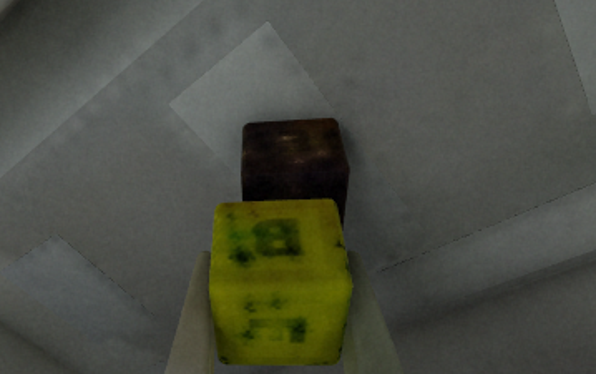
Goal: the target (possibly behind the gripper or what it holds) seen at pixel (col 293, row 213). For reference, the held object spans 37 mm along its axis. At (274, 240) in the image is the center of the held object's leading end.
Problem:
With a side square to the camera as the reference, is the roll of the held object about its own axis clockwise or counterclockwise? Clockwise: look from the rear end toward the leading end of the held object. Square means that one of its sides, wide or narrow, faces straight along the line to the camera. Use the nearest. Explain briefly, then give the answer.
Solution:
Across its leading end, its midline runs from (219, 242) to (330, 239)
Square to the camera, that would run from (219, 244) to (330, 237)
So it's rolled about 3° clockwise
Answer: Clockwise

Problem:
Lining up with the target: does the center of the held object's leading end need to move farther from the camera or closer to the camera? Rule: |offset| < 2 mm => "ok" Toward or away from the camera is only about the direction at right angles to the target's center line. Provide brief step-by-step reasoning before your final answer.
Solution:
Leading end at (274, 240), target at (293, 213)
Gap along the axis ≈ 19.4 mm
Pushed straight on, it lands at (272, 204)
Its miss has a component of 10.2 px closer to the camera
Scale that way ≈ 2.24 px/mm
Offset = 10.2 / 2.24 = 4.6 mm
Answer: Farther

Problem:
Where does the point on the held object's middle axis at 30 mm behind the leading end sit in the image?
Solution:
(278, 313)

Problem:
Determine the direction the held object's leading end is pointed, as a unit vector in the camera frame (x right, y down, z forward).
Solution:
[0.08, -0.71, 0.70]

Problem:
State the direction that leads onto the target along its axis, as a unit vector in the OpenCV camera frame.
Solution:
[0.09, -0.68, 0.73]

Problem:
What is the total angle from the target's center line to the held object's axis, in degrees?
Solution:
2°
